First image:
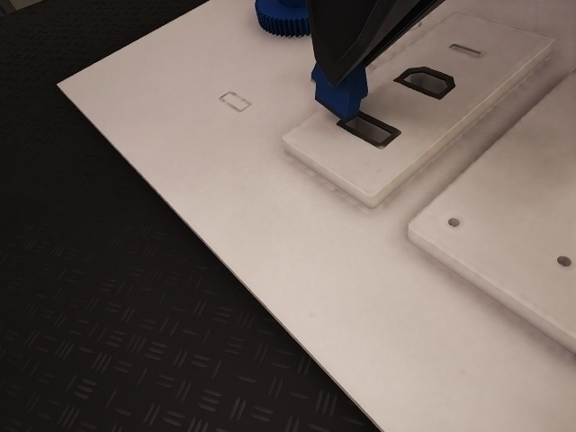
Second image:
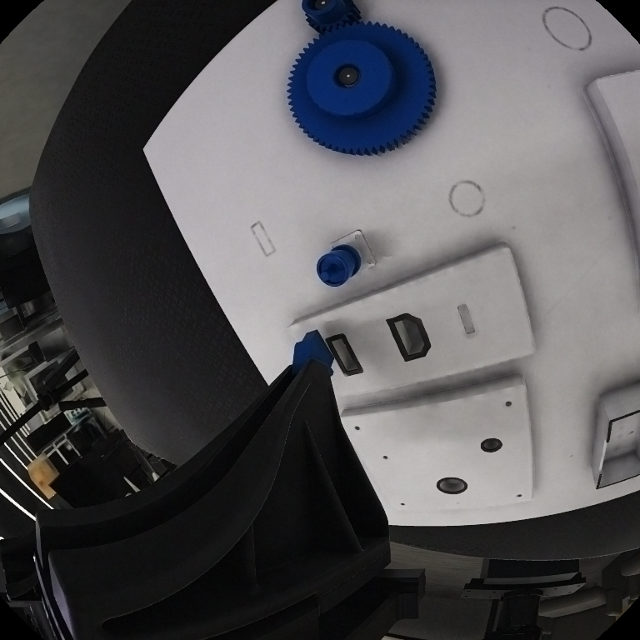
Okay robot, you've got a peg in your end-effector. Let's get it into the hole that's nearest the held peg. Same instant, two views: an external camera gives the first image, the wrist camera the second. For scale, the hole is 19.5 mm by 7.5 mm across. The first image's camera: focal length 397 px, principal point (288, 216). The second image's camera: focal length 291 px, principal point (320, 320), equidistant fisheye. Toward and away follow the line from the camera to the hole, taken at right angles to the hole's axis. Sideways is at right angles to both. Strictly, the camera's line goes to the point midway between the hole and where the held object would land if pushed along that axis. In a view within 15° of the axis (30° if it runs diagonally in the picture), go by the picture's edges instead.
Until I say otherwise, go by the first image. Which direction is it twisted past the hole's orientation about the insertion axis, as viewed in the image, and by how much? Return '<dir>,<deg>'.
clockwise,3

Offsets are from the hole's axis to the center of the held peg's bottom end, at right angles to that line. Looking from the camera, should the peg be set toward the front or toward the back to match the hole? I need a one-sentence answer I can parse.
It should be set toward the front.

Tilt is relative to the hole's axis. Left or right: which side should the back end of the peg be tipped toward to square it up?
Left

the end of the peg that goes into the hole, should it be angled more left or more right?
right

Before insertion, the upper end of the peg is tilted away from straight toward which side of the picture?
Right

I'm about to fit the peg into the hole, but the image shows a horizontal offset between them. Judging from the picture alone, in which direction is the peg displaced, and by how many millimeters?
Left, 11.7 mm.
